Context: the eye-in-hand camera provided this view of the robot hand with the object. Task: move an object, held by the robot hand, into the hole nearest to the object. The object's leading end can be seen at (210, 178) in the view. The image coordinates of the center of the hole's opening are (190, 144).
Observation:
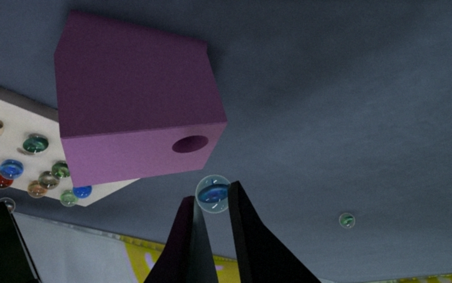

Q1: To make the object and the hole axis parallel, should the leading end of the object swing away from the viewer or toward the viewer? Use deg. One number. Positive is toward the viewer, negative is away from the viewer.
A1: 16
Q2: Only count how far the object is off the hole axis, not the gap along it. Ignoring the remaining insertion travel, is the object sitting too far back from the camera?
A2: Yes.
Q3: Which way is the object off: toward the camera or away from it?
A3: Away from the camera, 3 mm.
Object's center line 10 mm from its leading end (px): (216, 200)
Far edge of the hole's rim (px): (192, 151)
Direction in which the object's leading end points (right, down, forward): [-0.24, -0.74, 0.63]
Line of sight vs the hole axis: 65°
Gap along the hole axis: 14 mm
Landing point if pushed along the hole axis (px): (201, 145)
